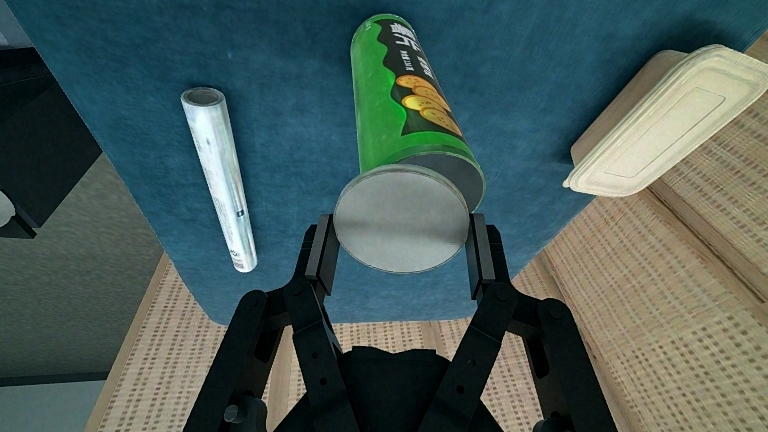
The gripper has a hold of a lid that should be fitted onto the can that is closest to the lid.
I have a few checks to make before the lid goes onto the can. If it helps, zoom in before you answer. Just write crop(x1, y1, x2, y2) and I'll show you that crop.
crop(270, 50, 560, 340)
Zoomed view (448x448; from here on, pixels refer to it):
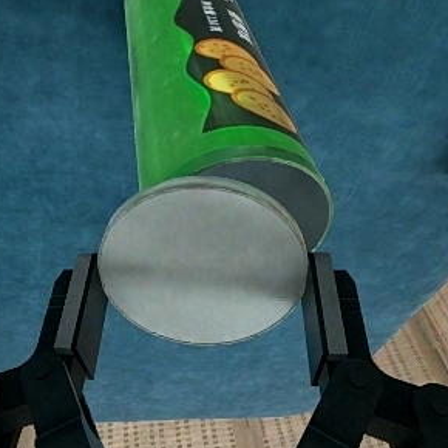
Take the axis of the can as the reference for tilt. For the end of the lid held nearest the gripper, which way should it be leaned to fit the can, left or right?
right
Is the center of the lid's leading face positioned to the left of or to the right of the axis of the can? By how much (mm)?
left, 14.4 mm
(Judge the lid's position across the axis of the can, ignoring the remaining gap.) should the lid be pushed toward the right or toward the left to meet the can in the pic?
toward the right
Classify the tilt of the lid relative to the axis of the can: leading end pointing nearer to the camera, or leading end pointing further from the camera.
further
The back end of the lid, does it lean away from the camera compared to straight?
No
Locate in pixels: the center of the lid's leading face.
[201, 264]
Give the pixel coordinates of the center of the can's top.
[237, 234]
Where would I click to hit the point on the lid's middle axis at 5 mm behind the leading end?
[201, 274]
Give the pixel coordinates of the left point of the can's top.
[144, 255]
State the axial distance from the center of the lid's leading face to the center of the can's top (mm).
9.3 mm
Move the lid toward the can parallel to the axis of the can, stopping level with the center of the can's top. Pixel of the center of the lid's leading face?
[198, 244]
